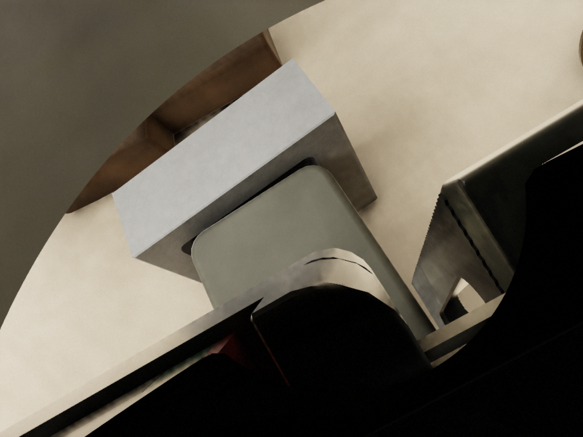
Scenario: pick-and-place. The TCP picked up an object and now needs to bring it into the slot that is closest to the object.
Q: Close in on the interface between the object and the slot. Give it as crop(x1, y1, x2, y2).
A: crop(140, 80, 410, 350)
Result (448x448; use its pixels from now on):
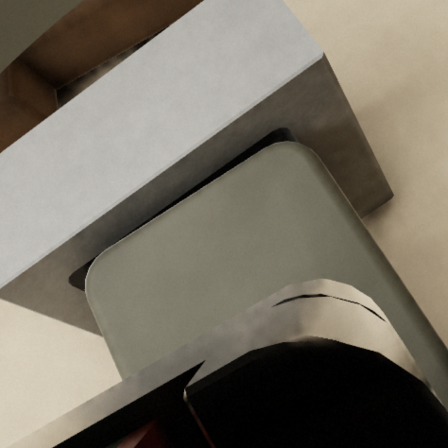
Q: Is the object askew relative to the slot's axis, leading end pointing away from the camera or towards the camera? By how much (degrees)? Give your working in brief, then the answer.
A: If it were straight, the object would be seen about 56° from end-on
It's seen about 62° from end-on
Its back end leans 62 - 56 = 6° away from the camera, so its leading end points towards the camera
=> 6° towards
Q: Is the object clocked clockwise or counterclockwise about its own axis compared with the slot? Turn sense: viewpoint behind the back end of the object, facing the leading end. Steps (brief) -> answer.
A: Across its leading end, its midline runs from (97, 266) to (289, 144)
Matched to the slot, that would run from (100, 268) to (287, 141)
So it's rolled about 4° clockwise
=> clockwise
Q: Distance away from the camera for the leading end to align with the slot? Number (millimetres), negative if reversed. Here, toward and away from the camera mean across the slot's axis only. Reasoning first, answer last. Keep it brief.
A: Leading end at (191, 206), slot at (188, 217)
Gap along the axis ≈ 2.5 mm
Pushed straight in, it lands at (187, 197)
Its miss has a component of 18.5 px towards the camera
Scale that way ≈ 2.61 px/mm
Offset = 18.5 / 2.61 = 7.1 mm
=> 7.1
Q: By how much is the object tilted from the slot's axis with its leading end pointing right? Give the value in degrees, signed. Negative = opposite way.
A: 0
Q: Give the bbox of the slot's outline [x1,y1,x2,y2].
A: [68, 130, 304, 296]
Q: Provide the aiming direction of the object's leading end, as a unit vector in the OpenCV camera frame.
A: [-0.46, -0.79, 0.41]
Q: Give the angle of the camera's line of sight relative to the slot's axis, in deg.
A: 57
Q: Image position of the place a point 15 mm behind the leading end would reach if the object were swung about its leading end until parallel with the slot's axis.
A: (222, 262)
